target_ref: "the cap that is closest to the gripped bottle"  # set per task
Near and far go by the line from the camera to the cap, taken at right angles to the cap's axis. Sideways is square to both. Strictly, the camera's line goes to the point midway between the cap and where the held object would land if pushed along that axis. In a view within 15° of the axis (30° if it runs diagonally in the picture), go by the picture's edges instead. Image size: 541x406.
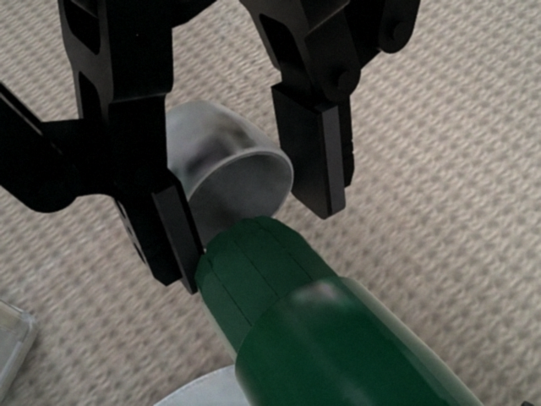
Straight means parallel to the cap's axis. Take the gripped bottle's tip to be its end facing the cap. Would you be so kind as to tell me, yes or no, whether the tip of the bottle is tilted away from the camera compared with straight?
Yes
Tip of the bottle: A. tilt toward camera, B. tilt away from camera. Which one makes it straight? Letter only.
A
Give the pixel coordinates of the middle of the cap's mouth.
x=239, y=202
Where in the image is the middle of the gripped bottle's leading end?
x=244, y=261
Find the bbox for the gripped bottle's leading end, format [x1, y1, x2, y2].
[192, 215, 291, 304]
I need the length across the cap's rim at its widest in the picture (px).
119
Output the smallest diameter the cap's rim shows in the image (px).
70
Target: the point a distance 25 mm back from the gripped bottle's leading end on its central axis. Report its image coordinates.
x=291, y=321
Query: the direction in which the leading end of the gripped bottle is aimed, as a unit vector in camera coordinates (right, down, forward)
[-0.48, -0.51, 0.71]
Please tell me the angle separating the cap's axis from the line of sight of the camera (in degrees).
54
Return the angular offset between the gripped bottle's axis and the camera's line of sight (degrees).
47
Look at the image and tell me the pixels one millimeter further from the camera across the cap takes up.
2.0
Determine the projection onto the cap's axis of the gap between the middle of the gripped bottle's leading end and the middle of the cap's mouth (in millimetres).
17.2
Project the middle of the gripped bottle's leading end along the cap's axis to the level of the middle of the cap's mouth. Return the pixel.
x=214, y=220
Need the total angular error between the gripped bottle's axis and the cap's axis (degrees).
11
